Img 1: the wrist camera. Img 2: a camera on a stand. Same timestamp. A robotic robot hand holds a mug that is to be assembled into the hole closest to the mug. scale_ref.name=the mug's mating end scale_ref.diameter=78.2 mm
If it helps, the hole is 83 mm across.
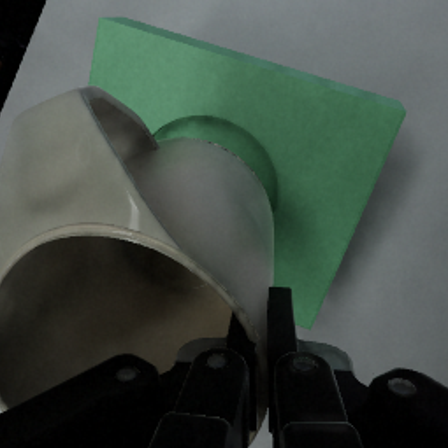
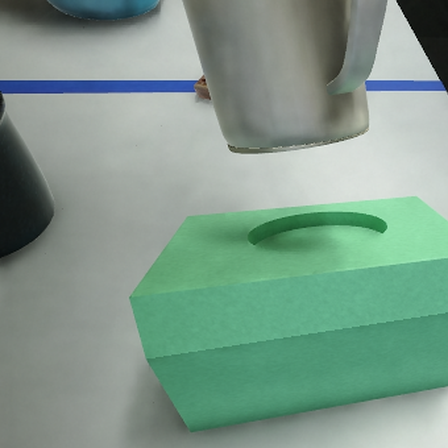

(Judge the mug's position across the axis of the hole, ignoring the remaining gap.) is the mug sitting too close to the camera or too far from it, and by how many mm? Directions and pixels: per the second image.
too close to the camera, 7.2 mm

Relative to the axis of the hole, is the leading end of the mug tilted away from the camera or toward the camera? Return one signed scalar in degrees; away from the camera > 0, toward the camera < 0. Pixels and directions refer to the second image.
2

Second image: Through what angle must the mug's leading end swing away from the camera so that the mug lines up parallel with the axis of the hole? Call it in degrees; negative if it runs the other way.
-2

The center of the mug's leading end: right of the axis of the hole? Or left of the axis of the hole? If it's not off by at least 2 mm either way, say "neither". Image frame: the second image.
Left

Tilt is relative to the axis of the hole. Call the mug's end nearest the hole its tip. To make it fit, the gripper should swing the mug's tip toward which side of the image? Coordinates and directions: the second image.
Left

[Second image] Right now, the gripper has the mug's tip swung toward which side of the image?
Right
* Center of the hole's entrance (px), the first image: [204, 187]
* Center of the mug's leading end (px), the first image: [187, 217]
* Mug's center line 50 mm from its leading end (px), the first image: [161, 271]
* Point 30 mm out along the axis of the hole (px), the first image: [189, 207]
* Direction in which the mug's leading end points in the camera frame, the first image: [0.15, -0.33, 0.93]
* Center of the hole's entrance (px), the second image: [319, 228]
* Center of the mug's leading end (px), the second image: [300, 138]
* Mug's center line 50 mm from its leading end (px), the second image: [279, 38]
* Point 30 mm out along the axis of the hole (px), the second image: [313, 179]
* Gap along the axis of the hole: 54.7 mm
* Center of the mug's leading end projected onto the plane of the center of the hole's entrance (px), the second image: [311, 232]
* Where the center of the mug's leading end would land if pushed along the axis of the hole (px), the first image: [215, 179]
